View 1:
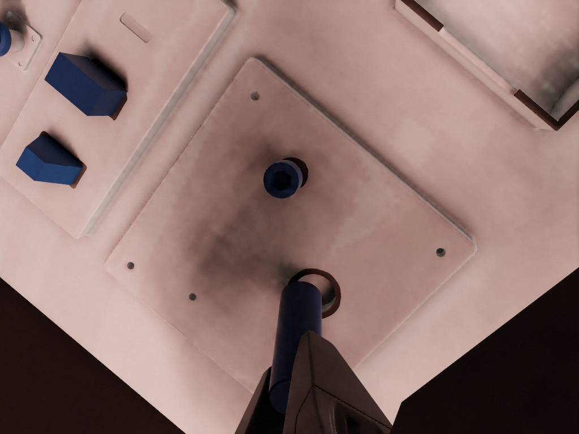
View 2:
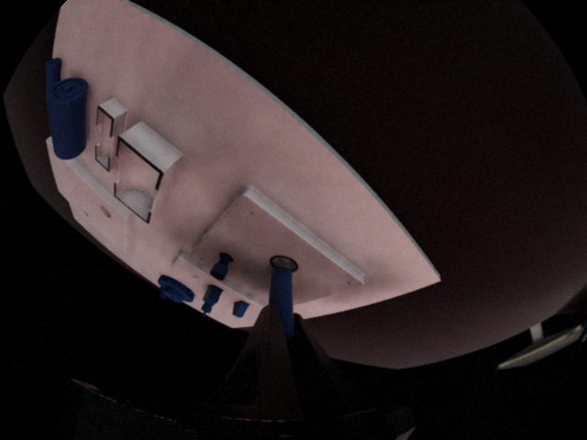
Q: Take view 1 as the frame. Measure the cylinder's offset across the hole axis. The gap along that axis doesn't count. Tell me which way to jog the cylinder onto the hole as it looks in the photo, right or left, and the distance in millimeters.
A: Right, 4.3 millimeters
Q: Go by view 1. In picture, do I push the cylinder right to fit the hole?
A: Yes
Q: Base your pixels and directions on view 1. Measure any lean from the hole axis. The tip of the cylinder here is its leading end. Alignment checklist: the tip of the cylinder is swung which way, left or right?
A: left
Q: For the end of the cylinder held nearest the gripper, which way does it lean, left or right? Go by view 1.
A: right
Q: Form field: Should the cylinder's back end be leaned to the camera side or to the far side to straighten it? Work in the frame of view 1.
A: The back end should be leaned 10.4° to the camera side.
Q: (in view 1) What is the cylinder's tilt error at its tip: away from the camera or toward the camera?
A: The tip is off by 10.4° toward the camera.
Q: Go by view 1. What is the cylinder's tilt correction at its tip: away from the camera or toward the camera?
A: The tip needs 10.4° away from the camera.
